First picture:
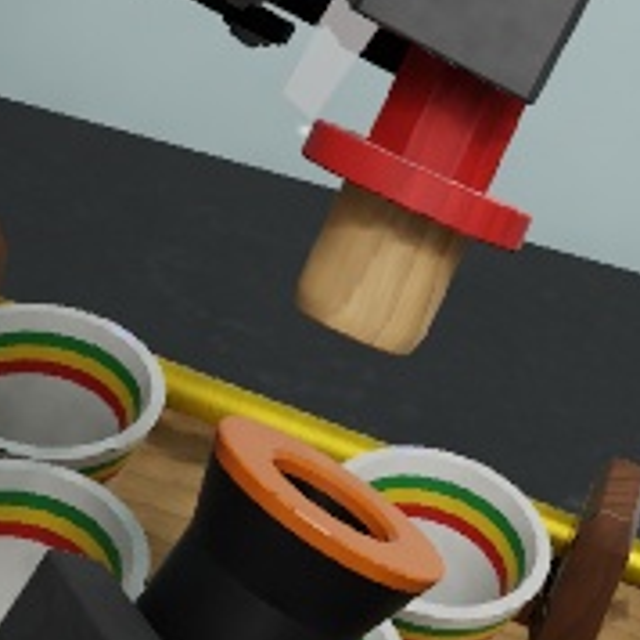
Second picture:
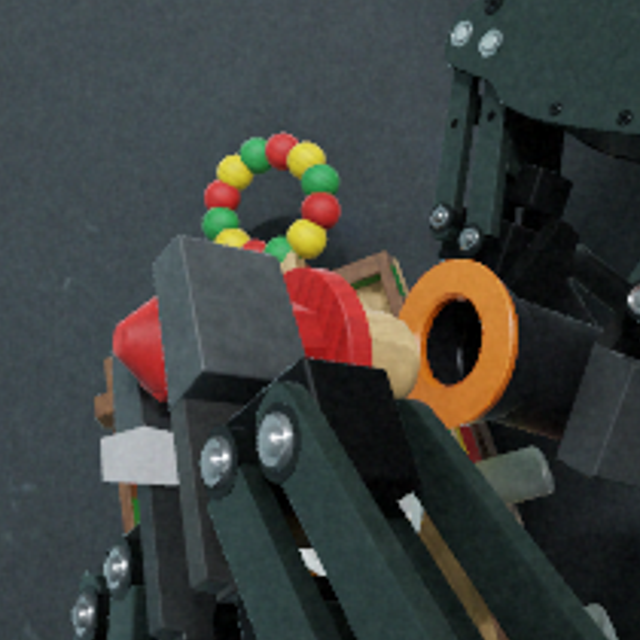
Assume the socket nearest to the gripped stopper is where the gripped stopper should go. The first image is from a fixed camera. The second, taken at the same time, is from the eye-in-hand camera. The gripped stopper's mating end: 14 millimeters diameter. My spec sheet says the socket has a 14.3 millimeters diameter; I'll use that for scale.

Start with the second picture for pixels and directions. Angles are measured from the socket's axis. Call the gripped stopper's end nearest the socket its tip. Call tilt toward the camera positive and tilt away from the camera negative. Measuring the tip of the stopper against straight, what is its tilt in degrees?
-5.3°
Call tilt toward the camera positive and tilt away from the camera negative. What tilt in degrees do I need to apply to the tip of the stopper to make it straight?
+5.3°
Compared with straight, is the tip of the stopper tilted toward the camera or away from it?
The tip is tilted 5.3° away from the camera.
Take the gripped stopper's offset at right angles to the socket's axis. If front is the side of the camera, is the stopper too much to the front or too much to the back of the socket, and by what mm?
Too much to the front, 6.1 mm.
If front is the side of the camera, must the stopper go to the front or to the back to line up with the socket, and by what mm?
To the back, 6.1 mm.
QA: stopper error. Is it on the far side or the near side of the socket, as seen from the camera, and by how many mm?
Near side, 6.1 mm
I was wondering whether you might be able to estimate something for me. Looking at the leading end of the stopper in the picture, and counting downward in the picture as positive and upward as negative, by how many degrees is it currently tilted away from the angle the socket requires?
-8.9°
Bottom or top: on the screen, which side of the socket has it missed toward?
bottom
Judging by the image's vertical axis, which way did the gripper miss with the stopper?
Down
